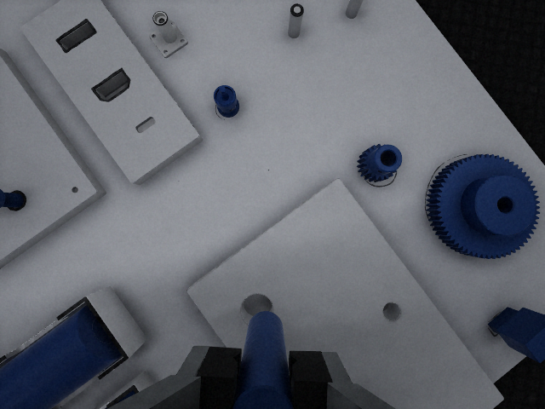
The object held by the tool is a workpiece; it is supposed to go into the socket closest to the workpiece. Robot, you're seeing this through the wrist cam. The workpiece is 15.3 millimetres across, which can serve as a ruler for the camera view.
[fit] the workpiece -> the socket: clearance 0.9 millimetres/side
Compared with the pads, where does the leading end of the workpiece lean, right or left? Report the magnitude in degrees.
0°
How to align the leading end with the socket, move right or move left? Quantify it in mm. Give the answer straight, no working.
5 mm left
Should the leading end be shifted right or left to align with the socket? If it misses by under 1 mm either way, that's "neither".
Left
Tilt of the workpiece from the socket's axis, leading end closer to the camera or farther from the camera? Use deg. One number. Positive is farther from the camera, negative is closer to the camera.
0
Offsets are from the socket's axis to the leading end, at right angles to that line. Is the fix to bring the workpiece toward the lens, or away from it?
Away from the lens, 2 mm.
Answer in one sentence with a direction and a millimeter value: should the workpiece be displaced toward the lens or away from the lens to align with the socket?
It should be displaced 2 mm away from the lens.
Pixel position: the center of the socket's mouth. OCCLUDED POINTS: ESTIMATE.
(257, 310)
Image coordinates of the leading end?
(265, 328)
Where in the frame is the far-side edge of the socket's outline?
(256, 327)
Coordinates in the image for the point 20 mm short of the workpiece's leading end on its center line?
(264, 353)
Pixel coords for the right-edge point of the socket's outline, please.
(273, 311)
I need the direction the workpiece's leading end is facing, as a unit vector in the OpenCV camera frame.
[-0.01, 0.05, 1.00]
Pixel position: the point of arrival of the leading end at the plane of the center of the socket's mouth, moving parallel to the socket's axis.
(265, 308)
